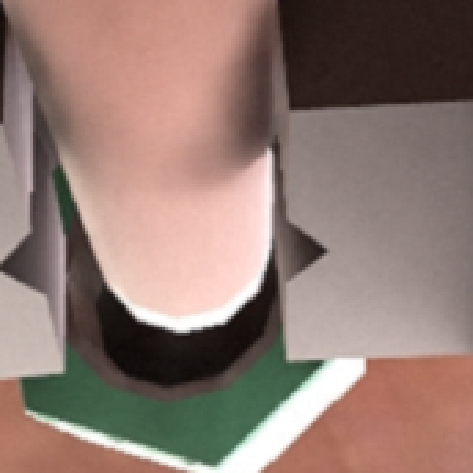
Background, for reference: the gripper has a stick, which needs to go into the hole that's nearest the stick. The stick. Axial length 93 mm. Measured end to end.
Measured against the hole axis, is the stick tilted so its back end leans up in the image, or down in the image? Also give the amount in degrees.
down, 5°
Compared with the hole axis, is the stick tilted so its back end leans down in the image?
yes
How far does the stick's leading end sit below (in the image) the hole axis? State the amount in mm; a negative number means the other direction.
1.2
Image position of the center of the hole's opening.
[172, 274]
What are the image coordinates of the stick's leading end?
[185, 243]
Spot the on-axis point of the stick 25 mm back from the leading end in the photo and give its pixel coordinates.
[171, 189]
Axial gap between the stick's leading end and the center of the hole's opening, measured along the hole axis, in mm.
Can't tell exactly from nearly end-on: probably 13 to 27 mm. A look from the side would help.
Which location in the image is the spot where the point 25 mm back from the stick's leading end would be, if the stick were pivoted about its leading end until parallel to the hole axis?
[131, 148]
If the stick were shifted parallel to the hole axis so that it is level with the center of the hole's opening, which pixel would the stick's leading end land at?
[211, 288]
